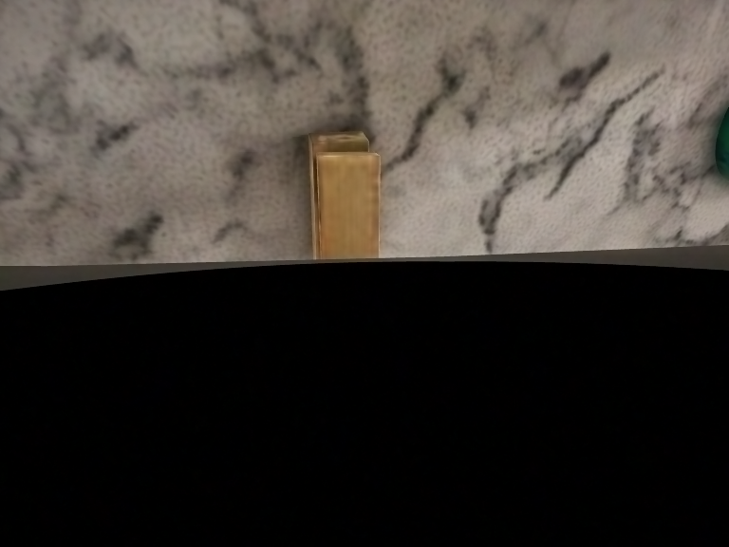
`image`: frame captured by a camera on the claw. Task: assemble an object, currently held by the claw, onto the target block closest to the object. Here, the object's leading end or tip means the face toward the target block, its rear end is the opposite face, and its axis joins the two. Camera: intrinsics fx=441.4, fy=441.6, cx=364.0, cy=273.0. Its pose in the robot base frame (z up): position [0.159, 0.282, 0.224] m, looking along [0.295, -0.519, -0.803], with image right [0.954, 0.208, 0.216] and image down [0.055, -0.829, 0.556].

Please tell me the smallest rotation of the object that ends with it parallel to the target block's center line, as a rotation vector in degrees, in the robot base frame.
[12, 7, 0]
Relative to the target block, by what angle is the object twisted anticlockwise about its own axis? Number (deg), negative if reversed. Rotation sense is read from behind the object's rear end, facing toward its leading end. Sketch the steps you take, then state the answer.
Across its leading end, its midline runs from (319, 237) to (373, 235)
Matched to the target block, that would run from (319, 238) to (373, 235)
So it's rolled about 1° clockwise
Final answer: -1
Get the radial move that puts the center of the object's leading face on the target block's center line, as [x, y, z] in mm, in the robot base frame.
[-0.9, 1.8, 0.0]
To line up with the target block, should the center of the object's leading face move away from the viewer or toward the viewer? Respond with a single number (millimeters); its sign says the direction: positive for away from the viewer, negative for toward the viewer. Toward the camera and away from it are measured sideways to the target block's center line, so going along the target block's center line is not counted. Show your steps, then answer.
Leading end at (346, 236), target block at (341, 220)
Gap along the axis ≈ 12.2 mm
Pushed straight on, it lands at (342, 224)
Its miss has a component of 3.7 px away from the viewer
Scale that way ≈ 1.87 px/mm
Offset = 3.7 / 1.87 = 2.0 mm
Final answer: -2.0
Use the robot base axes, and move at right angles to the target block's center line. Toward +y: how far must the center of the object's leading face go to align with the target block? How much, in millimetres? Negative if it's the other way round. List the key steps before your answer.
Move to the right ≈ 0.1 mm, along [0.88, 0.48, 0.00]
Move away from the viewer ≈ -2.0 mm, along [0.48, -0.88, 0.00]
y: 0.1 × 0.48 + -2.0 × -0.88 = 1.8 mm
Final answer: 1.8
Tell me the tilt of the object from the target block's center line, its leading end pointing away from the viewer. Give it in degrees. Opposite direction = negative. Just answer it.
14
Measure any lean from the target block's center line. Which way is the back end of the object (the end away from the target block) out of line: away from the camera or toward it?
Toward it
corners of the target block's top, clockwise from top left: (311, 142), (370, 140), (364, 282), (316, 287)
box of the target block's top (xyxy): [311, 140, 370, 287]
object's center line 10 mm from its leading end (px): (349, 243)
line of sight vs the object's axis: 18°
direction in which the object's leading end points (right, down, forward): [-0.14, -0.36, 0.92]
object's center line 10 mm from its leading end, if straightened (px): (351, 248)
